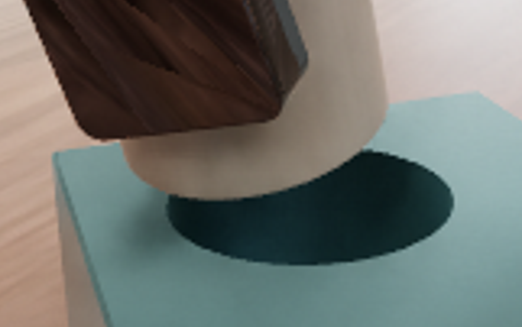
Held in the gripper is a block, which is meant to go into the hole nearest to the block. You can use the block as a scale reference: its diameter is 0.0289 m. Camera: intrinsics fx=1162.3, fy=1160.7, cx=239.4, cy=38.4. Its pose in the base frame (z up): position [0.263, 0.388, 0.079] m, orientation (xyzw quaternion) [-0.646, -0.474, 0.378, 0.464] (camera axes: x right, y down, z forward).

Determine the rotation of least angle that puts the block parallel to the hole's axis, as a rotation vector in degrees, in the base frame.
[-12, -8, 0]

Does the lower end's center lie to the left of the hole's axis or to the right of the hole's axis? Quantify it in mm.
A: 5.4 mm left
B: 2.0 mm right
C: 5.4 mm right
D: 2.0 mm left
A

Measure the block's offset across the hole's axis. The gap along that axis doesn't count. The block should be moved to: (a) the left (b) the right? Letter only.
b

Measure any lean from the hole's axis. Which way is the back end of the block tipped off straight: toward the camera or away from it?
The back end is tipped toward the camera.

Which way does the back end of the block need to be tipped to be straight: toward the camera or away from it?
The back end needs to be tipped away from the camera.

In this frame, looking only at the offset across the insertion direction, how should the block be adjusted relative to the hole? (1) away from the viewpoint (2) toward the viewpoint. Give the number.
2

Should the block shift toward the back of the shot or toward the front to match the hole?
Toward the front

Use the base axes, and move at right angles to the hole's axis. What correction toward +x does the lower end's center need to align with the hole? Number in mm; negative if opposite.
3.5

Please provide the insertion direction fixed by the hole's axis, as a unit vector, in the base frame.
[0.00, 0.00, -1.00]

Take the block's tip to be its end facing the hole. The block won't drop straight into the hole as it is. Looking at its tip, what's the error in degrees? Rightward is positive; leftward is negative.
+9°

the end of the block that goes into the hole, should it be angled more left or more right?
left
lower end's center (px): [255, 121]
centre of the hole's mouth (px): [309, 198]
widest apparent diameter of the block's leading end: 270 px
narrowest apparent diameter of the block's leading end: 138 px
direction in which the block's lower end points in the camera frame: [0.21, 0.87, 0.45]
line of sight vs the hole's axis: 66 degrees
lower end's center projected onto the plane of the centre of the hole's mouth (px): [258, 193]
